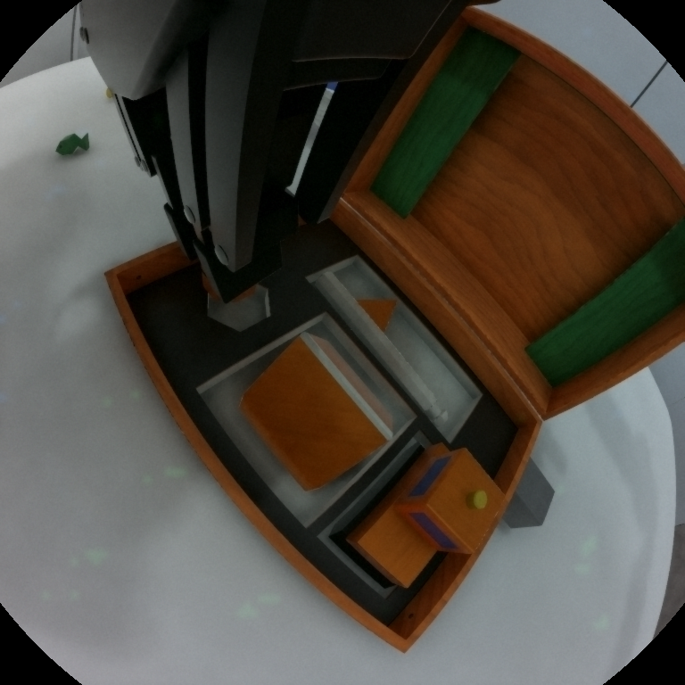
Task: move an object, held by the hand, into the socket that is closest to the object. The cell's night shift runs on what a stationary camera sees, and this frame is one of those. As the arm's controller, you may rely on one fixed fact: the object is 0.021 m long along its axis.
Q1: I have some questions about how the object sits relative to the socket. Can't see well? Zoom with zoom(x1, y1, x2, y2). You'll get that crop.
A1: zoom(170, 250, 290, 370)
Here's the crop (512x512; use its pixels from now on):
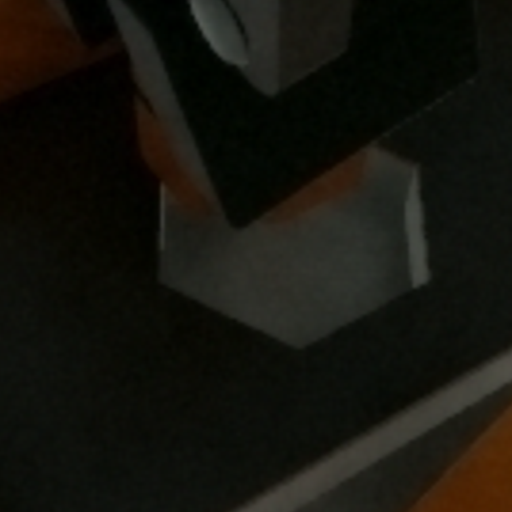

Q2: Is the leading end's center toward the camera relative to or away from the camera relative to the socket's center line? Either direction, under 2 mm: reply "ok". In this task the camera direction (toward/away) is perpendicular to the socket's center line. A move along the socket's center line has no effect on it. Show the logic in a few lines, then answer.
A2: Leading end at (259, 145), socket at (292, 217)
Gap along the axis ≈ 2.0 mm
Pushed straight in, it lands at (258, 163)
Its miss has a component of 50.0 px away from the camera
Scale that way ≈ 11.6 px/mm
Offset = 50.0 / 11.6 = 4.3 mm
So: away

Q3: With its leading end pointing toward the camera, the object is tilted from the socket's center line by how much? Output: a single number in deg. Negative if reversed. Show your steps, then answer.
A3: Leading end at (259, 145)
10 mm back along its center line: (258, 28)
If it were straight, that would be at (270, 42)
The difference has a component of 14.1 px away from the camera
At about 11.44 px/mm, that's 14.1 / 11.44 = 1.2 mm
Its tail end leans asin(1.2 / 10) = 7° that way, so its leading end points toward the camera
So: 7

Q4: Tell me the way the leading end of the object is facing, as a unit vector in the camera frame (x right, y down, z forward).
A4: [-0.25, 0.59, 0.77]

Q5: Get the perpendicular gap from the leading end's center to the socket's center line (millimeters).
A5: 5.1 mm
